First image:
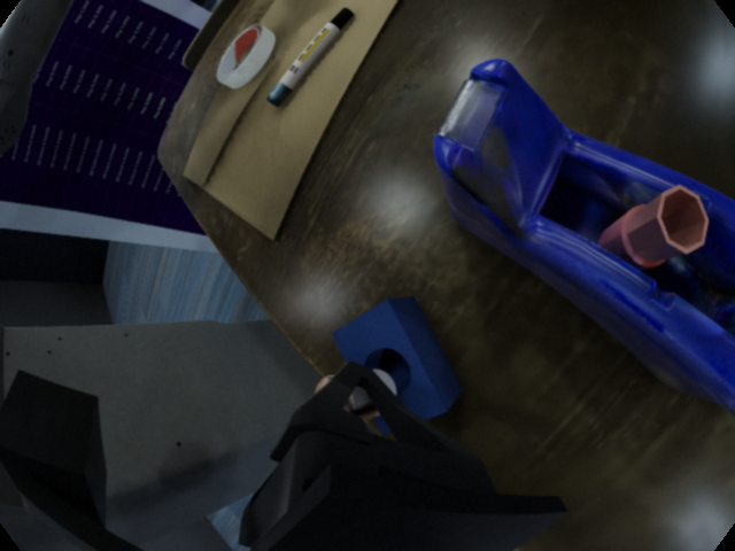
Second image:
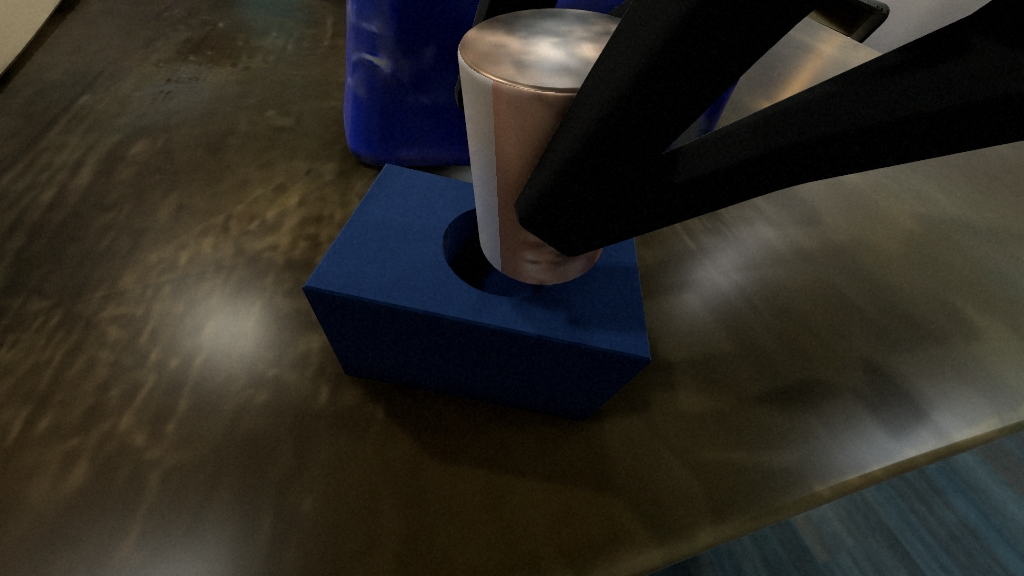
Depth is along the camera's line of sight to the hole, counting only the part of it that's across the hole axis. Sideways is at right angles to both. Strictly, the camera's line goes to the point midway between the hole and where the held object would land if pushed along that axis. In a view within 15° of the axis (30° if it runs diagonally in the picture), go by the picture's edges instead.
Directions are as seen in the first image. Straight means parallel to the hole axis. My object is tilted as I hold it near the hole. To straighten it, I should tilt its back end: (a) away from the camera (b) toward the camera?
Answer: b

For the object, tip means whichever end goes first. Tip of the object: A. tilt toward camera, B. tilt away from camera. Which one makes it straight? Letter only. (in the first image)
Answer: B

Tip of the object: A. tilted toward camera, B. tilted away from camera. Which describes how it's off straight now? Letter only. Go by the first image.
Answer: A

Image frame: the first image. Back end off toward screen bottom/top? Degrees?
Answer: Toward screen top, 10°

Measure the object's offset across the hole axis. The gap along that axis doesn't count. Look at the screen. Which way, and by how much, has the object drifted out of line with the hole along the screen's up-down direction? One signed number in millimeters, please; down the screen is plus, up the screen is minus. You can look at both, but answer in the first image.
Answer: +6.4 mm

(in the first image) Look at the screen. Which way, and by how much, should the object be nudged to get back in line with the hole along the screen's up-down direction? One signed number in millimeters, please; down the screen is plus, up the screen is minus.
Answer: -6.4 mm

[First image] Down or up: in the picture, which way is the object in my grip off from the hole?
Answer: down

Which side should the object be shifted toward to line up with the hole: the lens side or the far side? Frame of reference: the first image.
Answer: the lens side

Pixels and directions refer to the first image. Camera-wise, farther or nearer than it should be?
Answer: Farther

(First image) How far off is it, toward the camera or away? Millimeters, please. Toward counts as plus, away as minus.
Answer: -5.2 mm
